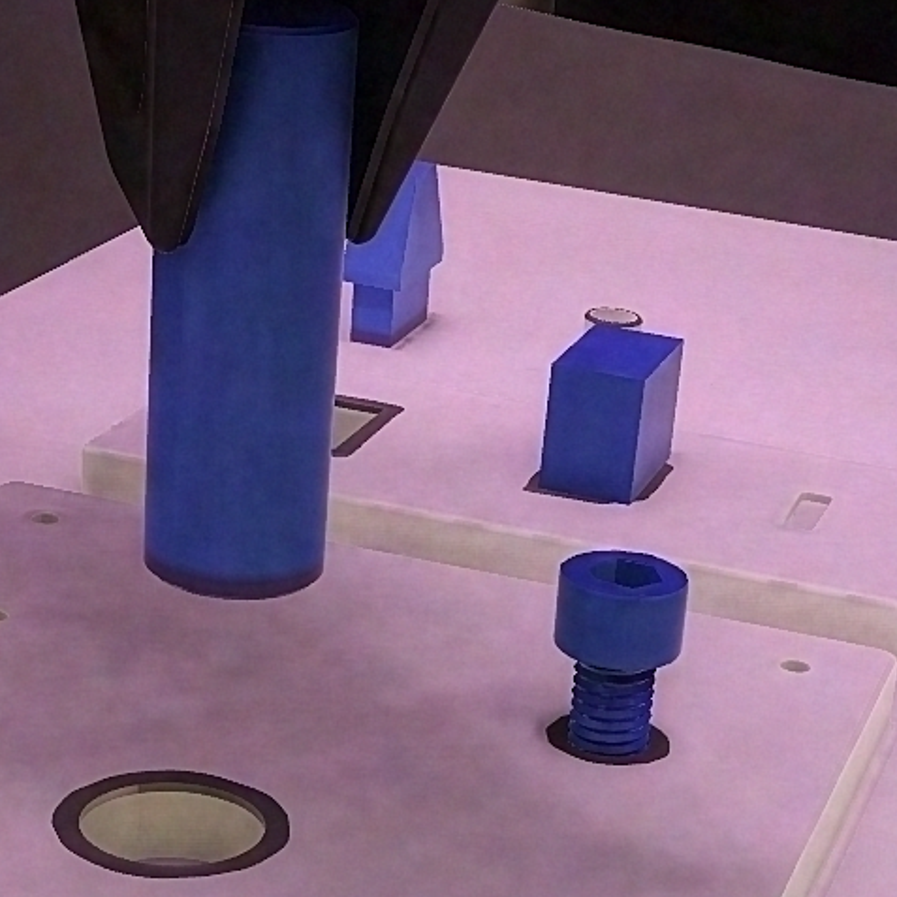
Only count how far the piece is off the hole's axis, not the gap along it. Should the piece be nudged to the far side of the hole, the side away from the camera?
No
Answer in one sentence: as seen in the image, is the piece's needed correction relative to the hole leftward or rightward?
Its needed correction is leftward.
